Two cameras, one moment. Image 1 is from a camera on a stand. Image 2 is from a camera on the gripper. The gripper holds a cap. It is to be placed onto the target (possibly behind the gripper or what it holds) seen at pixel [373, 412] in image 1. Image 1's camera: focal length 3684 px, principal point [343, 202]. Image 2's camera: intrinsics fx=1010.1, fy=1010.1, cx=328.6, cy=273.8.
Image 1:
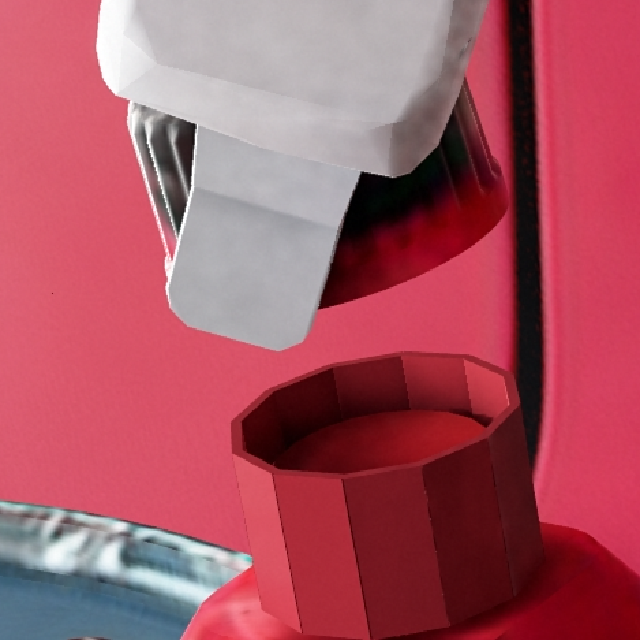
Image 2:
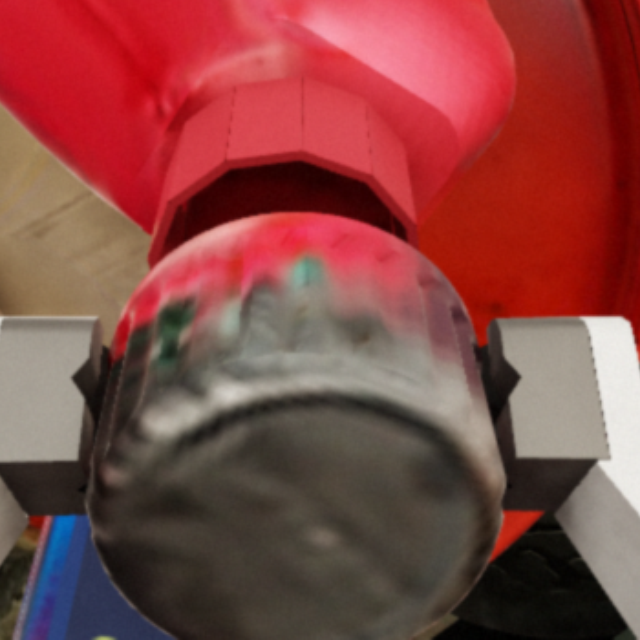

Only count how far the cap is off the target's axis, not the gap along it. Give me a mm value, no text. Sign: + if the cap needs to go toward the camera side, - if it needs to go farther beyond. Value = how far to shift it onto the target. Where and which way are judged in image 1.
1.6
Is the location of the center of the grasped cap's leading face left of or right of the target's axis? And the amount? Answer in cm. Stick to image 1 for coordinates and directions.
0.04 cm left
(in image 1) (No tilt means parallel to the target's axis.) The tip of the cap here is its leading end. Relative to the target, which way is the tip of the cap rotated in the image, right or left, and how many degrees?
Right, 7 degrees
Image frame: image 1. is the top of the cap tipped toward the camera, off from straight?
no
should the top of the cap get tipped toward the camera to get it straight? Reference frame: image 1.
yes
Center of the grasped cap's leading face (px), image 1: [341, 244]
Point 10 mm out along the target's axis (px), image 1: [361, 342]
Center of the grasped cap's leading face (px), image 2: [295, 378]
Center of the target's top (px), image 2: [286, 271]
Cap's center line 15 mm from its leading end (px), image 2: [296, 457]
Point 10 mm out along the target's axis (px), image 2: [285, 316]
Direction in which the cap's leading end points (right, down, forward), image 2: [-0.04, -0.48, 0.88]
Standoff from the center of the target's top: 2.31 cm
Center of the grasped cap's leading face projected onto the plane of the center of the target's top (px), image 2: [297, 268]
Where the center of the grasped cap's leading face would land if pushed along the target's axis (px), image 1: [370, 408]
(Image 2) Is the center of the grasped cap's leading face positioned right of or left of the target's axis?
Right
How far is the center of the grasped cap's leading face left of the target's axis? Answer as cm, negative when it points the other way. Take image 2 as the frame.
-0.15
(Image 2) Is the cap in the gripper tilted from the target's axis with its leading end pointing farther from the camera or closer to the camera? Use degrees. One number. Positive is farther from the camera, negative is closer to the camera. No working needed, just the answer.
+7
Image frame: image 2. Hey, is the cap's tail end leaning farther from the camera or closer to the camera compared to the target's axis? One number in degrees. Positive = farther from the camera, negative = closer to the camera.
-7
